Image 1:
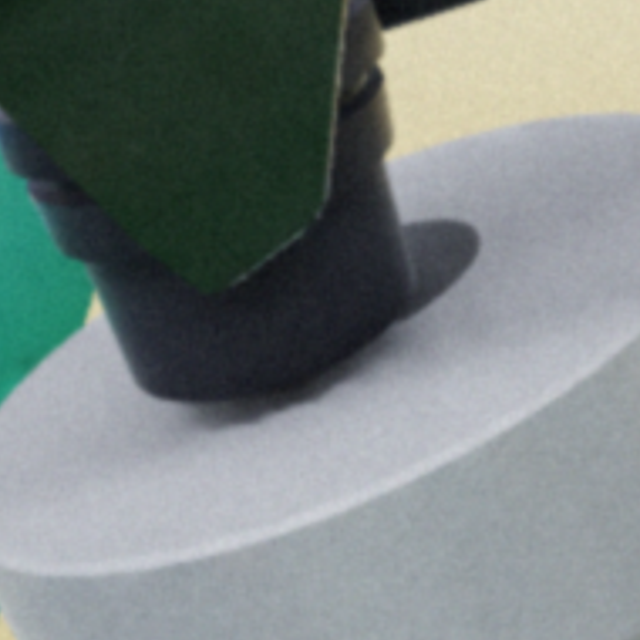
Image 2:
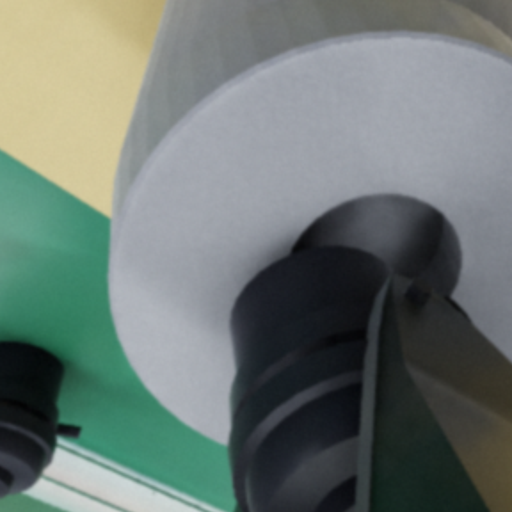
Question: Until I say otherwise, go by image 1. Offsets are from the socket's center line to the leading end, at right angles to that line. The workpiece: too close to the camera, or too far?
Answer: Too close

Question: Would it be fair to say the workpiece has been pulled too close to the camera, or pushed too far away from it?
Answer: pulled

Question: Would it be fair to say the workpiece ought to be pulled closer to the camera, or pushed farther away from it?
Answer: pushed

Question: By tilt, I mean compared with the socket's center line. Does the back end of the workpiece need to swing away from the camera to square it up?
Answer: Yes

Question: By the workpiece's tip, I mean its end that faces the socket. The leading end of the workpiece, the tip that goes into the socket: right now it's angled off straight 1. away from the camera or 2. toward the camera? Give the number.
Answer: 1

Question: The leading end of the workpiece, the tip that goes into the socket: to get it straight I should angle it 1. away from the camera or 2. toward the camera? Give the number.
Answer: 2

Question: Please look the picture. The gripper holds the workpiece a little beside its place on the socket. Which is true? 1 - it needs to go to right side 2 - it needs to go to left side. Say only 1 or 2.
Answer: 1

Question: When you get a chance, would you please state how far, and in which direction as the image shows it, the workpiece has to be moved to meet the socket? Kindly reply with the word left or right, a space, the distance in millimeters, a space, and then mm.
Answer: right 7.5 mm

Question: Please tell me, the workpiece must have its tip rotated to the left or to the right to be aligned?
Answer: To the right.

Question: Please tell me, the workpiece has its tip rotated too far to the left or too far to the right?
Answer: Too far to the left.

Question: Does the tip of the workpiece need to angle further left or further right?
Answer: Further right
